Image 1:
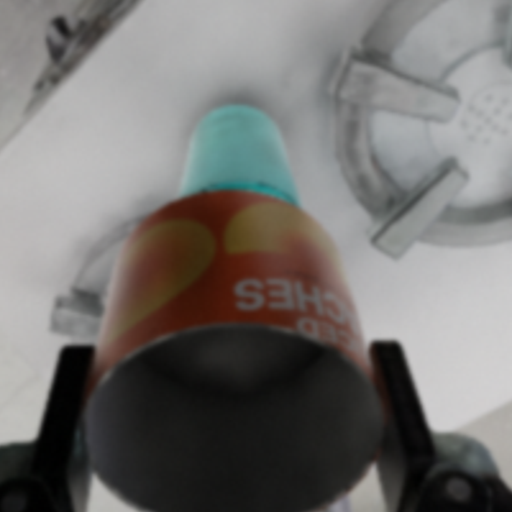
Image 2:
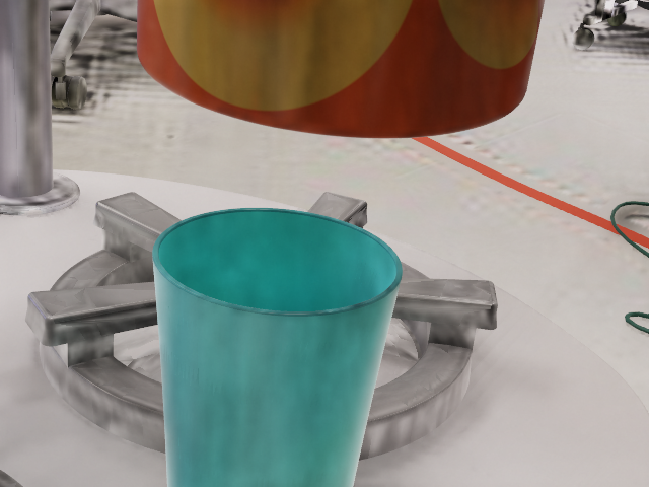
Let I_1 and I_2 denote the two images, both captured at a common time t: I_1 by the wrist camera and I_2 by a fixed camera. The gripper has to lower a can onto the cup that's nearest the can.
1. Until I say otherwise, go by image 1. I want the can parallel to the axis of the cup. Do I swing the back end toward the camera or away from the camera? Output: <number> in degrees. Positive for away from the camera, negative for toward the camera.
+4

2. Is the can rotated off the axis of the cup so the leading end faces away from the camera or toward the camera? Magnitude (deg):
4° away

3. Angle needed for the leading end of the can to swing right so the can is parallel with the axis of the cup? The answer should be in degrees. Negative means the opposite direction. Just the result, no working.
+1

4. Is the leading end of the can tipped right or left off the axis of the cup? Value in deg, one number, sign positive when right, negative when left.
-1

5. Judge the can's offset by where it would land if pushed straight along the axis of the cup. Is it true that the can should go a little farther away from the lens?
Yes

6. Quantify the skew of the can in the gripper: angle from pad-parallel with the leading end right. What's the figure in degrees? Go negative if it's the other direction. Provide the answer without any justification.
0

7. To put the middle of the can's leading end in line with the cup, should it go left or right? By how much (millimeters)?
3 mm right

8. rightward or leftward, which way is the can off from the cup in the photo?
leftward
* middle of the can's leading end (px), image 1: (229, 291)
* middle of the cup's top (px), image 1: (240, 243)
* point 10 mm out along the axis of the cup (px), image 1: (240, 261)
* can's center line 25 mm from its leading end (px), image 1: (231, 350)
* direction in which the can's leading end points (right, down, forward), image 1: [-0.05, -0.60, 0.80]
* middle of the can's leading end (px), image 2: (332, 66)
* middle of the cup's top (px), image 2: (278, 254)
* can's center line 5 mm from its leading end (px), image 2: (335, 37)
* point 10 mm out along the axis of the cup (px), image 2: (282, 207)
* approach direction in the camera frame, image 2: [-0.09, 0.91, 0.40]
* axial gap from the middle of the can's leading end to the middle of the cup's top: 41 mm
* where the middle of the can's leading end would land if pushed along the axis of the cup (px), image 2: (310, 283)
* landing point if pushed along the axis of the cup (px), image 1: (229, 211)

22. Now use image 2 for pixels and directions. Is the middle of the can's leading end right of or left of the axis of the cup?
right
